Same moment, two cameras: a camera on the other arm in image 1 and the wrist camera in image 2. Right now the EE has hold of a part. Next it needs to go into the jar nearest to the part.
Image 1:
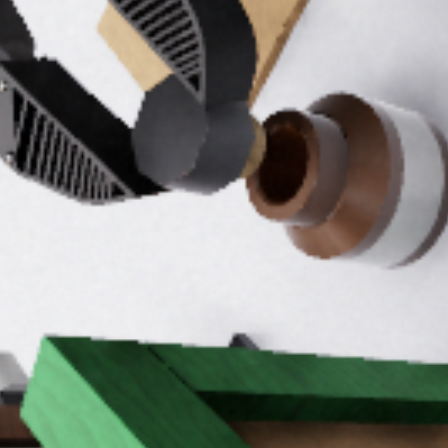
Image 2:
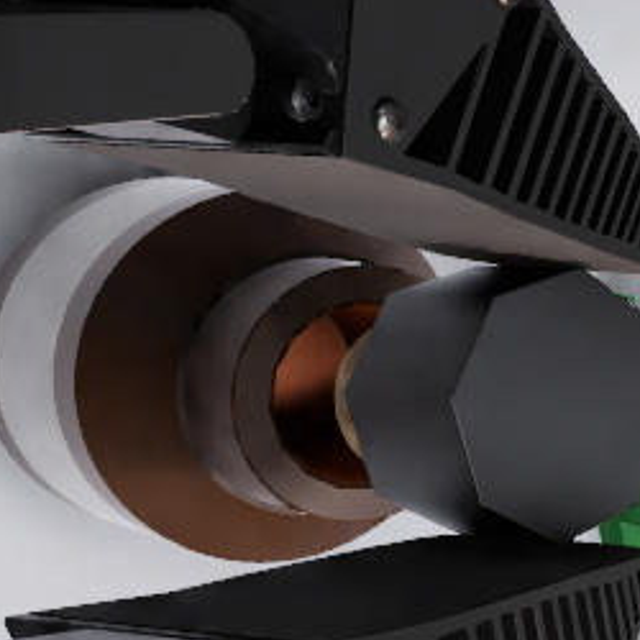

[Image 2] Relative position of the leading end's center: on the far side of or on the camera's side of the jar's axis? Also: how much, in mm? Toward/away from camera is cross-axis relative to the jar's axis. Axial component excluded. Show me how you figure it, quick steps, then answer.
Image 2: leading end at (405,396), jar at (368,394)
Image 1: leading end at (242,146), jar at (280,164)
Let g be the gap along the axis, d the offset away from image 2's camera, and s the offset downward in image 2
s ≈ -0.8 mm
In image 2 it looks 4.1 mm out along the axis: 0.51 g + 0.86 d = 4.1
In image 1 it looks 11.8 mm out along the axis: 0.77 g - 0.47 d + 0.43 s = 11.8
Solving: g = 13.7 mm, d = -3.4 mm
Answer: Camera's side, 3.4 mm
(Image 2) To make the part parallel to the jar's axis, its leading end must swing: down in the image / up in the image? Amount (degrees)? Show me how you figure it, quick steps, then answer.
Leading end at (405,396)
20 mm back along its center line: (517,402)
If it were straight, that would be at (502,417)
The difference has a component of 17.8 px up in the image
At about 8.55 px/mm, that's 17.8 / 8.55 = 2.1 mm
Its tail end leans asin(2.1 / 20) = 6° that way, so its leading end points down in the image
Answer: Up, 6°
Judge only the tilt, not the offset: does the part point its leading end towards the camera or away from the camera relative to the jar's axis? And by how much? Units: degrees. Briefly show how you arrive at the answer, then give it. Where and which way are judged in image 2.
If it were straight, the part would be seen about 32° from end-on
It's seen about 36° from end-on
Its tail end leans 36 - 32 = 4° away from the camera, so its leading end points towards the camera
Answer: Towards, 4°
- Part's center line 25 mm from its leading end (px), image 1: (178,131)
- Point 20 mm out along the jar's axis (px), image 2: (457,414)
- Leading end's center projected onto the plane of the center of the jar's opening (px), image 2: (345,383)
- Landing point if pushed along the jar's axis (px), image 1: (277,154)
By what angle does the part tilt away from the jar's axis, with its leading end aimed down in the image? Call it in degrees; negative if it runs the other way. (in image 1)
1
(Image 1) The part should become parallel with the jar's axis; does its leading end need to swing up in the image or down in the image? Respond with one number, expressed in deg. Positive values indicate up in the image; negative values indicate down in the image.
1
